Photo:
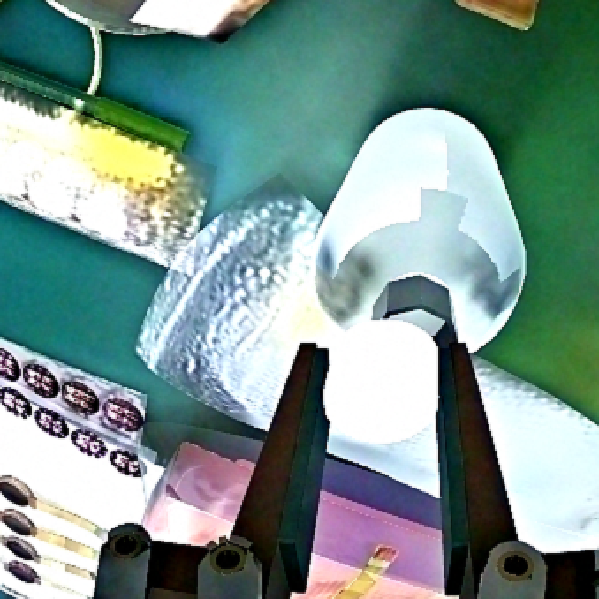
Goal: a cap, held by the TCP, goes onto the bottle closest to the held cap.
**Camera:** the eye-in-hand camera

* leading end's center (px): [385, 359]
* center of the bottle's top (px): [415, 341]
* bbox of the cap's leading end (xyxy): [333, 319, 439, 395]
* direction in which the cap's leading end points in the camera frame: [0.07, -0.57, 0.82]
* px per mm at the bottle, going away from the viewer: 3.1
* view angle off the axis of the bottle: 36°
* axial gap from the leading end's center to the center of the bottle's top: 3 mm
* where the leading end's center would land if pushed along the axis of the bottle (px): [386, 353]
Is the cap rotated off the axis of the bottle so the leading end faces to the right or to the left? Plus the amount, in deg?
0°
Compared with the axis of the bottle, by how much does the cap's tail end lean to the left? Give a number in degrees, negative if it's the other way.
0
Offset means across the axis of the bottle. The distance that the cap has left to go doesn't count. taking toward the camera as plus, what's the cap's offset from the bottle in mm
-4 mm
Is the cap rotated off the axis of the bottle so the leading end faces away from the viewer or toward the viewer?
toward
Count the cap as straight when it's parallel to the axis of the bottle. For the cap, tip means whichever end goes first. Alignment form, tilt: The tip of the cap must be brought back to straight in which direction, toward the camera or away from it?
The tip must be brought back 7° away from the camera.
